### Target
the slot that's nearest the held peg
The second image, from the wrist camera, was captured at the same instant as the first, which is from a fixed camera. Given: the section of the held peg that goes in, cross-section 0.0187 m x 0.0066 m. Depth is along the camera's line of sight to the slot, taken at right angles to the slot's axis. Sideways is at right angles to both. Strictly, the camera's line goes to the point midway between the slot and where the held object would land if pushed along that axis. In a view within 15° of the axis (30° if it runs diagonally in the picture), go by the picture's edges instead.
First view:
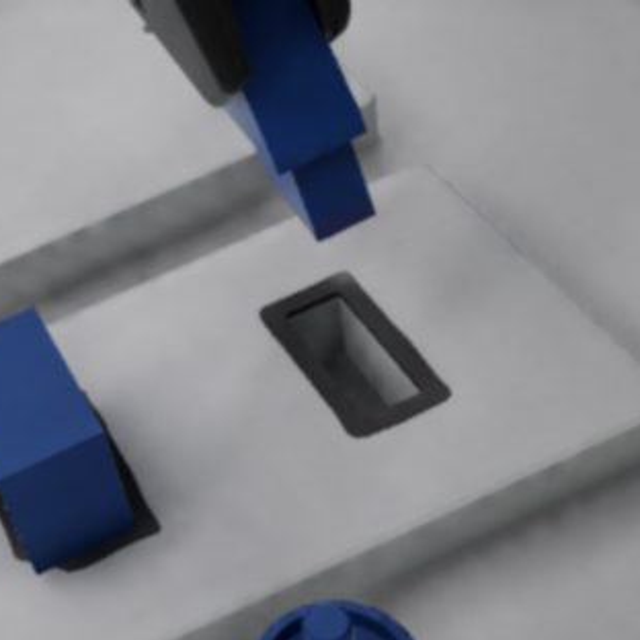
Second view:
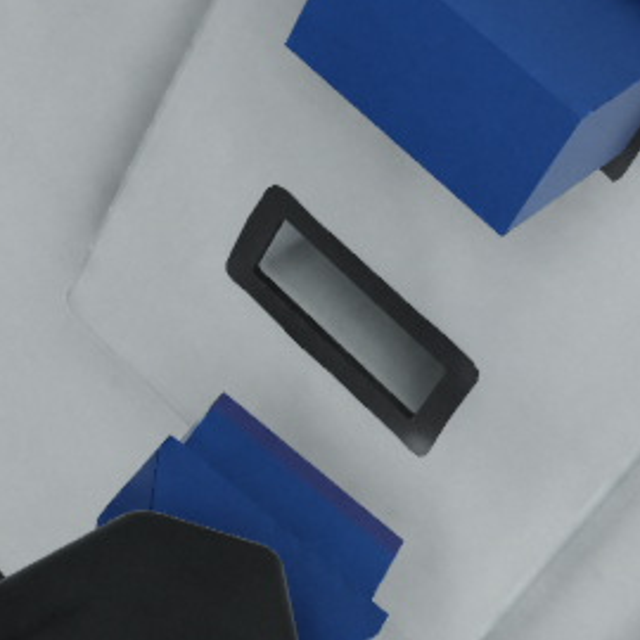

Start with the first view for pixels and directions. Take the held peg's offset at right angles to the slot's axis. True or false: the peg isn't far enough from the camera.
False

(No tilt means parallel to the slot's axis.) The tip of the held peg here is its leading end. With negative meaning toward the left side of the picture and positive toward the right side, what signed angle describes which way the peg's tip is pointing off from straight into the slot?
+12°

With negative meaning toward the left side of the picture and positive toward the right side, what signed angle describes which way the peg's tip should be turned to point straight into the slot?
-12°

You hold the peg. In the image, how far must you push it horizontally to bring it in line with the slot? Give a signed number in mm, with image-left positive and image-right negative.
-1.7 mm

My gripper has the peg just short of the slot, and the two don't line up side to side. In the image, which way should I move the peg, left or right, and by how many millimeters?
Right, 1.7 mm

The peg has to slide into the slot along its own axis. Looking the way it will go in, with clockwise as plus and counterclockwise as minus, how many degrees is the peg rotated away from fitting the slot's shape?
+6°

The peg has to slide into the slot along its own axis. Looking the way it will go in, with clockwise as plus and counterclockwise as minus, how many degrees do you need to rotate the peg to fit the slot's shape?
-6°

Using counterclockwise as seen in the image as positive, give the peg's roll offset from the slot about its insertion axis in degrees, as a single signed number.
-6

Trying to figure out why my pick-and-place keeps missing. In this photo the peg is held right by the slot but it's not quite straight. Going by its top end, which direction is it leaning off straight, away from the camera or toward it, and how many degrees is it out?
Away from the camera, 10°

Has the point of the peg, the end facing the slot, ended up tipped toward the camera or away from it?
Toward the camera
